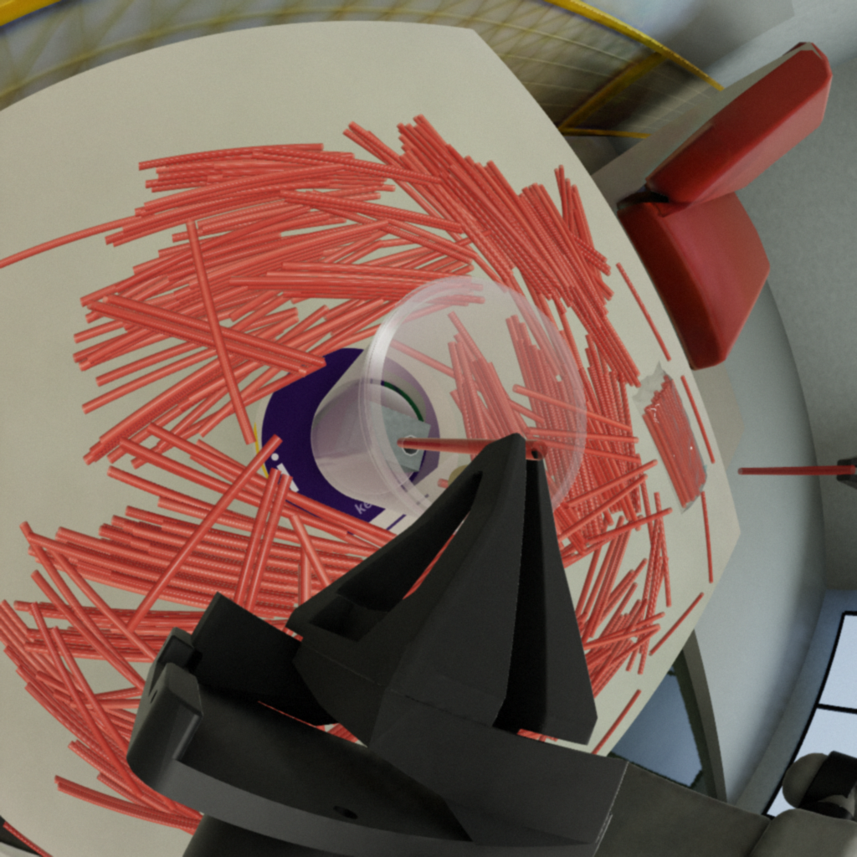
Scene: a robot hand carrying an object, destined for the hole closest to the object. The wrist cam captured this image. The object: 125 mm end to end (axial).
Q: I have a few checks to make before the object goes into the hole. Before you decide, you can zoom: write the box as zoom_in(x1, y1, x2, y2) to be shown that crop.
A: zoom_in(350, 380, 450, 480)
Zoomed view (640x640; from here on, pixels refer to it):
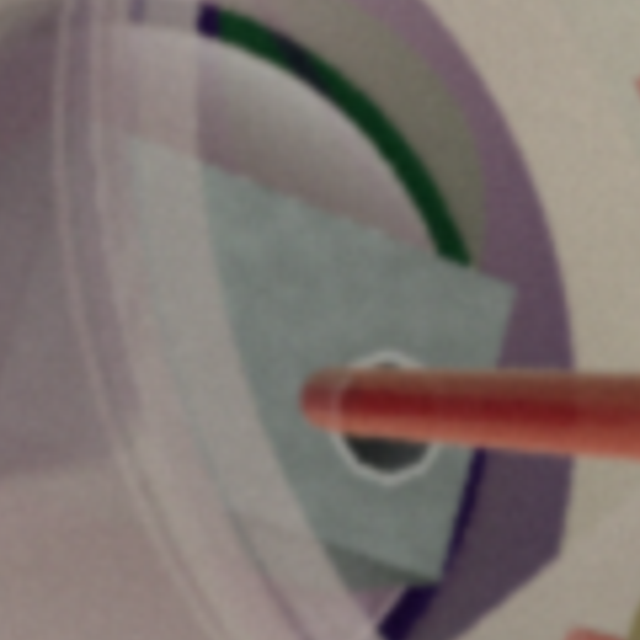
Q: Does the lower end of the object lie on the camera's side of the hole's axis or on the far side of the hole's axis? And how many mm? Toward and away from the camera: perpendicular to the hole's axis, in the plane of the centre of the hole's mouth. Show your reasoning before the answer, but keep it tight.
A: Leading end at (331, 399), hole at (388, 417)
Gap along the axis ≈ 1.8 mm
Pushed straight in, it lands at (322, 401)
Its miss has a component of 61.1 px towards the camera
Scale that way ≈ 10.54 px/mm
Offset = 61.1 / 10.54 = 5.8 mm
Answer: Camera's side, 5.8 mm
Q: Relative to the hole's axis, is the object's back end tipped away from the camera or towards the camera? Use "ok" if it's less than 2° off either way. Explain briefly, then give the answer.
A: If it were straight, the object would be seen about 24° from end-on
It's seen about 17° from end-on
Its back end leans 24 - 17 = 7° towards the camera, so its leading end points away from the camera
Answer: Towards
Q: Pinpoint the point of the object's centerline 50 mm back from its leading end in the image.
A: (549, 411)
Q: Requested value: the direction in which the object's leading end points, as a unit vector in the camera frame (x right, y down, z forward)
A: [-0.36, 0.01, 0.93]
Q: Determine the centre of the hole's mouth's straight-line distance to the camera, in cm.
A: 23.2 cm
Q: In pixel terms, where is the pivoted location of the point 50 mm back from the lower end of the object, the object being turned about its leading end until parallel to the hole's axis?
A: (622, 332)
